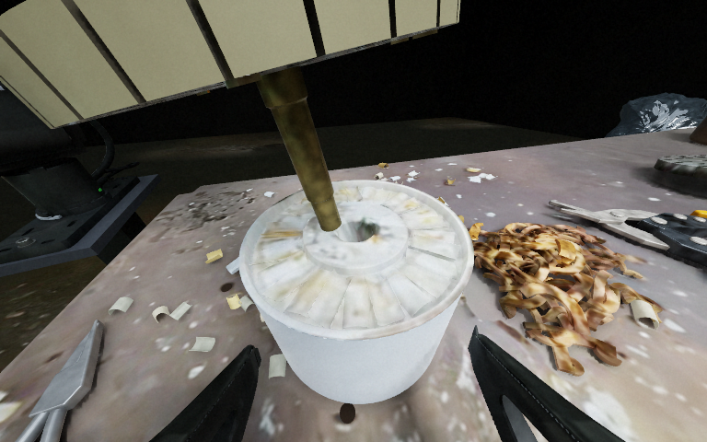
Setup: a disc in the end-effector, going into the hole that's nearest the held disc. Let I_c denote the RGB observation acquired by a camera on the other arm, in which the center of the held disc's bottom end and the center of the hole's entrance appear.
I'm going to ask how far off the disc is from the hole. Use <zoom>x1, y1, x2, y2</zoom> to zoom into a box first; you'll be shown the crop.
<zoom>260, 140, 400, 280</zoom>
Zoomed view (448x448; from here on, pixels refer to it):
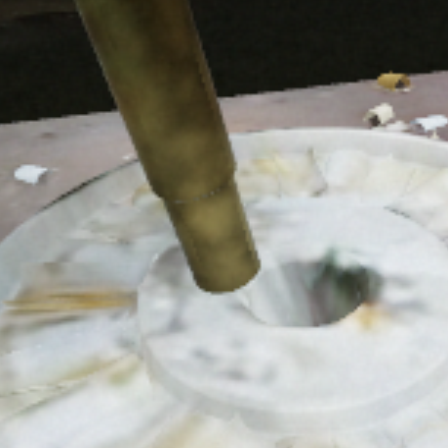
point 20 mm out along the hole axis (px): (298, 193)
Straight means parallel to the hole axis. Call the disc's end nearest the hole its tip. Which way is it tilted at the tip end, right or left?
right
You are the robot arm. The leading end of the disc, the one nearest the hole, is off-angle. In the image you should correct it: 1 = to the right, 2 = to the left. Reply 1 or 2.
2
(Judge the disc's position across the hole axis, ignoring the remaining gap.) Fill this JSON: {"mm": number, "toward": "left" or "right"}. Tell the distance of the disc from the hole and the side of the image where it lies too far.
{"mm": 14, "toward": "left"}
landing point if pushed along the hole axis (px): (229, 284)
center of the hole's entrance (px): (302, 282)
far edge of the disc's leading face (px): (227, 250)
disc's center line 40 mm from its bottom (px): (159, 77)
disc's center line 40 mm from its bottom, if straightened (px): (201, 68)
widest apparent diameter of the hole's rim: 129 px
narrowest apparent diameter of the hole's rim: 81 px
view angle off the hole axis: 52°
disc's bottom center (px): (227, 271)
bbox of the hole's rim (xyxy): [238, 245, 367, 326]
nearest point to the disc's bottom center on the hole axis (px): (302, 269)
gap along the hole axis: 3 mm
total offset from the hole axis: 14 mm
